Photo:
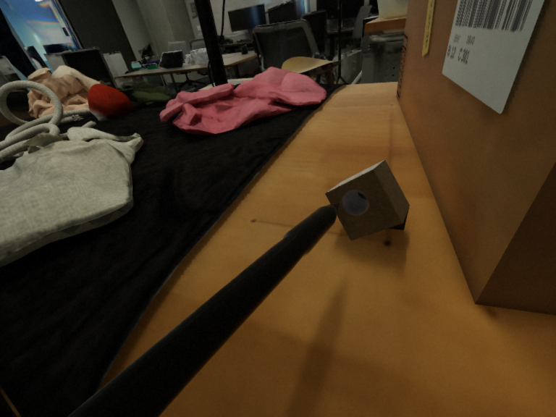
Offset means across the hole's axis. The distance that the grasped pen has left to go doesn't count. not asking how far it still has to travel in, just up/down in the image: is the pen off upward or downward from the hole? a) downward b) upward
b

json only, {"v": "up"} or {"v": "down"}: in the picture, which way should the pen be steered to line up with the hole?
{"v": "down"}

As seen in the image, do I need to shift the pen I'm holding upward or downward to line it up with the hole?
downward

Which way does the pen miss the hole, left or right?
left

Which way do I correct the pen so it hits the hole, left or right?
right
